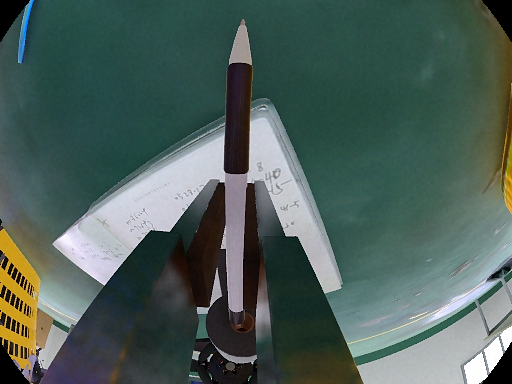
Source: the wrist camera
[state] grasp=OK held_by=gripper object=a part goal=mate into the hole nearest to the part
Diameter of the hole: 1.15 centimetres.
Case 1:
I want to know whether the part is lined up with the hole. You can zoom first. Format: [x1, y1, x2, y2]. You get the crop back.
[190, 280, 290, 380]
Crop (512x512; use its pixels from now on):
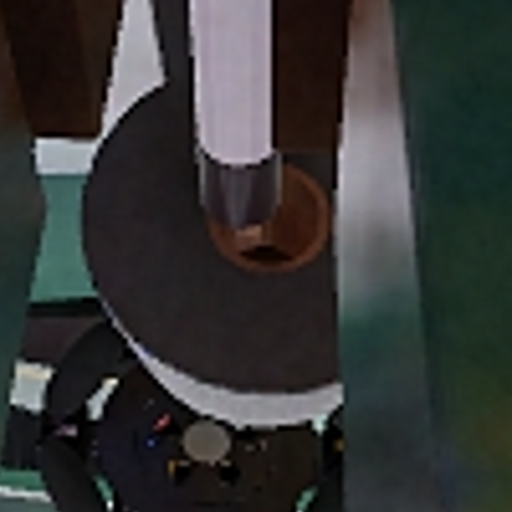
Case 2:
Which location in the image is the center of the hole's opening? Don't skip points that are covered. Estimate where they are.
[269, 217]
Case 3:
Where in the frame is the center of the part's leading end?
[240, 204]
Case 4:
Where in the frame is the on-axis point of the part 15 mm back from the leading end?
[238, 116]
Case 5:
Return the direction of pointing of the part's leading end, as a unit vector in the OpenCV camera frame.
[-0.04, 0.96, 0.29]
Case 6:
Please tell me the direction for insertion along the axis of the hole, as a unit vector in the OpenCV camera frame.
[-0.08, 0.78, 0.62]
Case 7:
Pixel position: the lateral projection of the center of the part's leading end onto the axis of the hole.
[270, 201]
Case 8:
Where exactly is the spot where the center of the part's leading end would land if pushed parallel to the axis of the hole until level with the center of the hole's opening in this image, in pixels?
[241, 220]
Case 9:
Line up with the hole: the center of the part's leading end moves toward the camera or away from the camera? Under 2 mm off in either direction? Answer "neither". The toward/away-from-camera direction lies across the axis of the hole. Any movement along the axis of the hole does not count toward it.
neither
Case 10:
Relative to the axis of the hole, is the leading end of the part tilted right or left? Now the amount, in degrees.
2 degrees right
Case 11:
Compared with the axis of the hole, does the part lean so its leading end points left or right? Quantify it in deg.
2 degrees right
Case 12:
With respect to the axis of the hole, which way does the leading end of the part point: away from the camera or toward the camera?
Toward
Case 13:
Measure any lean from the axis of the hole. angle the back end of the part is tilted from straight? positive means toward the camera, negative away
-21°
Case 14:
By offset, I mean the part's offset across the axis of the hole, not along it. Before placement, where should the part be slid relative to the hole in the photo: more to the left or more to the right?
It should be slid more to the right.
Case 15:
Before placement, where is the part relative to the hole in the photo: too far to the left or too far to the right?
It's too far to the left.
